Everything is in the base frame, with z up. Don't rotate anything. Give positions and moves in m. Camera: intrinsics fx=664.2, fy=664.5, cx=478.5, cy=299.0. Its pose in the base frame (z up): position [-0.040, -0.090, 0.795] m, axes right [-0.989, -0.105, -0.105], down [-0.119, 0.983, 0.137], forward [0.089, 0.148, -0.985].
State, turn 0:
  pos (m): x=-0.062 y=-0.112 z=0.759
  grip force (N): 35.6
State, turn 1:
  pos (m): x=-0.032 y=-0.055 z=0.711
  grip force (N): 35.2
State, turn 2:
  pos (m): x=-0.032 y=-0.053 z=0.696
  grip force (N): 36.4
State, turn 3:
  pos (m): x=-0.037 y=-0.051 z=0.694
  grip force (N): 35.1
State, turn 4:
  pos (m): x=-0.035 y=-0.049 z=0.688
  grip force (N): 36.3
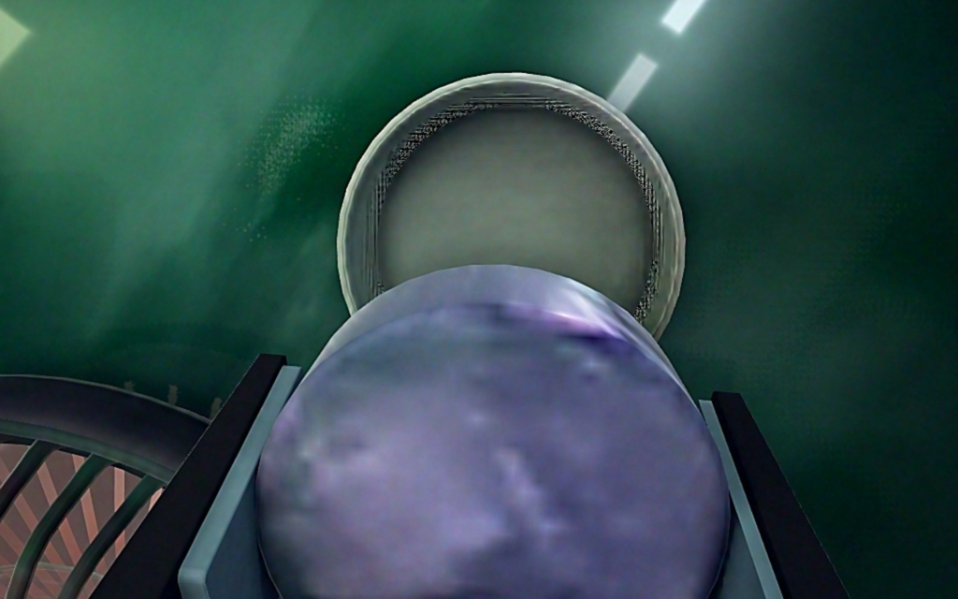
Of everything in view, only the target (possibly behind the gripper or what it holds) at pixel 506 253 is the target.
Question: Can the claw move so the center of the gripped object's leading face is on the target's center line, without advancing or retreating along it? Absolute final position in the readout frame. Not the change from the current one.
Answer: x=-0.033 y=-0.080 z=0.688

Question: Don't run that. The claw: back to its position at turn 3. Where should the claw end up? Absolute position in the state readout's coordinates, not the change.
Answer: x=-0.037 y=-0.051 z=0.694
